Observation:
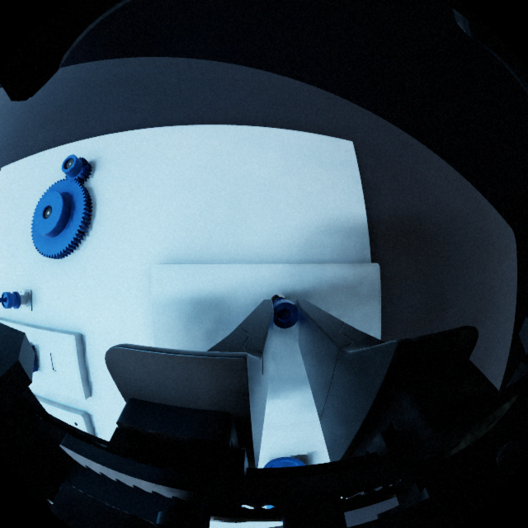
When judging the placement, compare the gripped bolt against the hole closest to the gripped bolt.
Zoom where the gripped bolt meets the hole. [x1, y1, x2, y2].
[240, 250, 340, 350]
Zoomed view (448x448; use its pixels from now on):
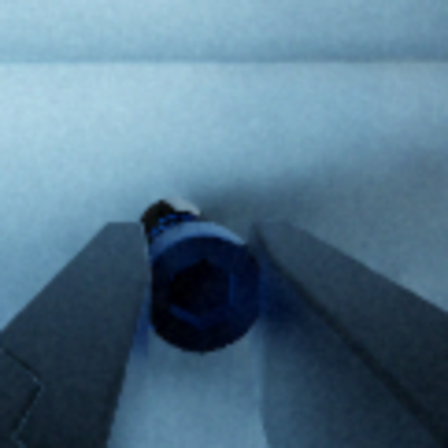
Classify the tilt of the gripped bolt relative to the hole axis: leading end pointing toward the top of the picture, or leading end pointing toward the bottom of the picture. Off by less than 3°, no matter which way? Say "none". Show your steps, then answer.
Leading end at [181, 240]
20 mm back along its center line: [195, 277]
If it were straight, that would be at [224, 251]
The difference has a component of 25.2 px toward the bottom of the picture
At about 9.26 px/mm, that's 25.2 / 9.26 = 2.7 mm
Its tail end leans asin(2.7 / 20) = 8° that way, so its leading end points toward the top of the picture
Answer: up
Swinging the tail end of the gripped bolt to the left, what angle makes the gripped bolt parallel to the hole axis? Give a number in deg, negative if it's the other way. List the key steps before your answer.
Leading end at [181, 240]
20 mm back along its center line: [195, 277]
If it were straight, that would be at [224, 251]
The difference has a component of 27.8 px to the left
At about 9.02 px/mm, that's 27.8 / 9.02 = 3.1 mm
Its tail end leans asin(3.1 / 20) = 9° that way, so its leading end points to the right
Answer: -9
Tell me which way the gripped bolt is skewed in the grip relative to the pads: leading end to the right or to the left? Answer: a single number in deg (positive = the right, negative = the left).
0
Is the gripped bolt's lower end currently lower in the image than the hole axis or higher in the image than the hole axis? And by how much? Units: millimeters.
lower, 0.8 mm
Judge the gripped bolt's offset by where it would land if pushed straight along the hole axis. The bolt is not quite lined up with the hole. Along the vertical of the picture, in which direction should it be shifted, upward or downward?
Upward
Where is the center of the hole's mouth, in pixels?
[172, 232]
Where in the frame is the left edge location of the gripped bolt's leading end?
[149, 240]
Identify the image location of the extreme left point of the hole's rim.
[138, 233]
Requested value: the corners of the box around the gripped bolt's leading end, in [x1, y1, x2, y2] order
[149, 209, 212, 271]
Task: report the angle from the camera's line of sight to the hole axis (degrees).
13°
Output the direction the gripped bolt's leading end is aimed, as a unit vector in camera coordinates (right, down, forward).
[-0.01, -0.02, 1.00]
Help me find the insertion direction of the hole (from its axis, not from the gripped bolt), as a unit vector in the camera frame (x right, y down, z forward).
[-0.16, 0.11, 0.98]
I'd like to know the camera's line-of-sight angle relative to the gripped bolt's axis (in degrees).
12°
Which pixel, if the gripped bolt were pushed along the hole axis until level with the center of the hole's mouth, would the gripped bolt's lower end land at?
[173, 239]
